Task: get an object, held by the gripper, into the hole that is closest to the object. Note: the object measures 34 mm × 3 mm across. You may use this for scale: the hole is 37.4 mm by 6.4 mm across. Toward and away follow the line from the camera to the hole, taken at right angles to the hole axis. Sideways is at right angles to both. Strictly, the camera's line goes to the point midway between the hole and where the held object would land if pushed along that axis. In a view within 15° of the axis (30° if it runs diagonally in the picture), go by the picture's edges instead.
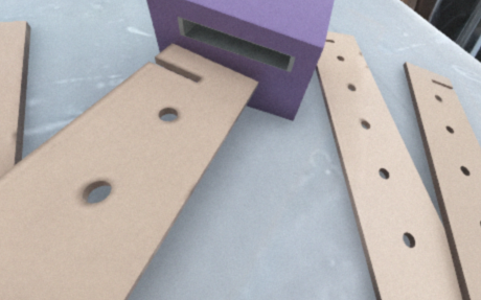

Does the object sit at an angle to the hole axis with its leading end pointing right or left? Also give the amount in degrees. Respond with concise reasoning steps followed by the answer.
Leading end at (215, 65)
50 mm back along its center line: (104, 189)
If it were straight, that would be at (122, 195)
The difference has a component of 18.8 px left
At about 5.0 px/mm, that's 18.8 / 5.0 = 3.8 mm
Its rear end leans asin(3.8 / 50) = 4° that way, so its leading end points right
Answer: 4° right
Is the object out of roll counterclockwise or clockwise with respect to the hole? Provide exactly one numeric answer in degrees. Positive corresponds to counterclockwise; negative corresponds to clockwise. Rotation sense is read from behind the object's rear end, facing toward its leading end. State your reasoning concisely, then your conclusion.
Across its leading end, its midline runs from (172, 46) to (257, 84)
Matched to the hole, that would run from (173, 49) to (258, 82)
So it's rolled about 4° clockwise
Answer: -4
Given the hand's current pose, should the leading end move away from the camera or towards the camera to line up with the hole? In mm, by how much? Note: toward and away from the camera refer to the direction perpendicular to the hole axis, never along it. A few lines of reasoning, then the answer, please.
Leading end at (215, 65), hole at (237, 45)
Gap along the axis ≈ 1.4 mm
Pushed straight in, it lands at (217, 63)
Its miss has a component of 25.8 px away from the camera
Scale that way ≈ 2.01 px/mm
Offset = 25.8 / 2.01 = 12.8 mm
Answer: 12.8 mm towards
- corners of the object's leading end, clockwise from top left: (172, 43), (258, 82), (257, 87), (173, 49)
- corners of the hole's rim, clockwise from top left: (182, 18), (290, 56), (286, 70), (184, 35)
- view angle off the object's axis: 48°
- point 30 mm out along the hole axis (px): (193, 108)
